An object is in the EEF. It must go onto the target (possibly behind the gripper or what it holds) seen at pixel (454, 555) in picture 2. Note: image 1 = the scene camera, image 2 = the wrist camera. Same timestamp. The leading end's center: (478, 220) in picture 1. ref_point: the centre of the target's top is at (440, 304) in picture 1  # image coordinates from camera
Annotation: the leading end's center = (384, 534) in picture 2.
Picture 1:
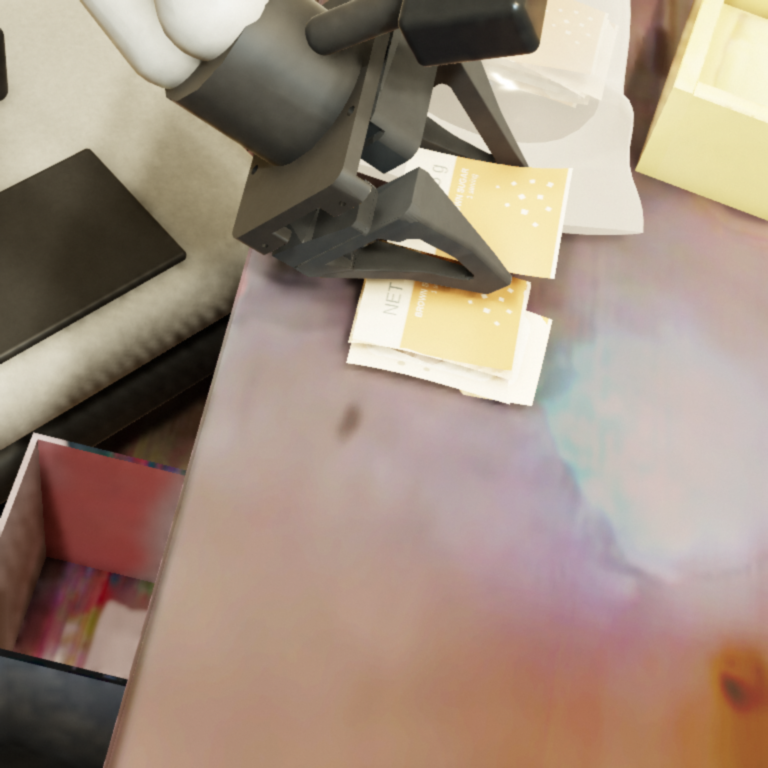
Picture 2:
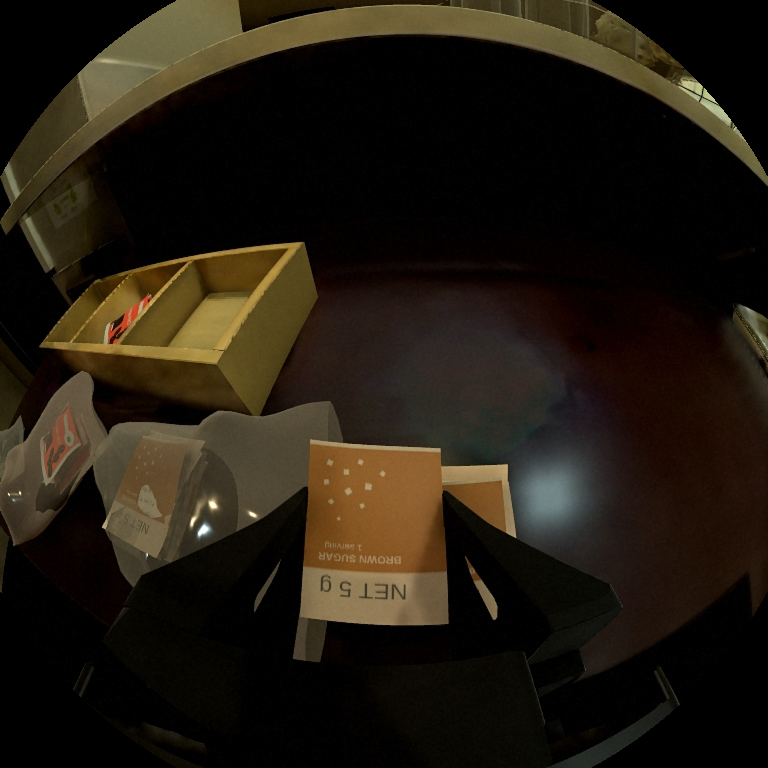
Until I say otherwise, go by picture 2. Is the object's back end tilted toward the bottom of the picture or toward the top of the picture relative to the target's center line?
Down
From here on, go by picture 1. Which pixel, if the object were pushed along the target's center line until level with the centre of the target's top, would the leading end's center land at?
(467, 254)
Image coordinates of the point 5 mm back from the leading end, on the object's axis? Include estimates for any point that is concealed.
(480, 213)
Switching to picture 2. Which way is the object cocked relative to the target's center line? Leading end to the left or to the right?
Left
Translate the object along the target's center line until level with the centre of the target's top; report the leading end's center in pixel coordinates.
(387, 541)
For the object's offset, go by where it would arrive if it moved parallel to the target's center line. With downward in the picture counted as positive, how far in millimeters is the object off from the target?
-7 mm
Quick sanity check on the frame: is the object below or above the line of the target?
Above
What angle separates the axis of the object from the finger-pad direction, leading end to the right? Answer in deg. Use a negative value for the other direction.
1.7
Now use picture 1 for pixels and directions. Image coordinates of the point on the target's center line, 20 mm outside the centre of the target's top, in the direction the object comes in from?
(450, 274)
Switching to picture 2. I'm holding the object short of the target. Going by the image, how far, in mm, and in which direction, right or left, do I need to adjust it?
28 mm, right
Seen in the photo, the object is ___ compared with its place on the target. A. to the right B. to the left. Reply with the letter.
B
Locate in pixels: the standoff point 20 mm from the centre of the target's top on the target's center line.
(463, 550)
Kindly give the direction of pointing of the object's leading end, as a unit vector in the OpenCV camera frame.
[-0.02, 0.56, 0.83]
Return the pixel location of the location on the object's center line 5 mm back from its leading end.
(384, 532)
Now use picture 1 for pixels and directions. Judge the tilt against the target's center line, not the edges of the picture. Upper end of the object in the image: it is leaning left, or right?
left
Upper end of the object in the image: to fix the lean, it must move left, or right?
right
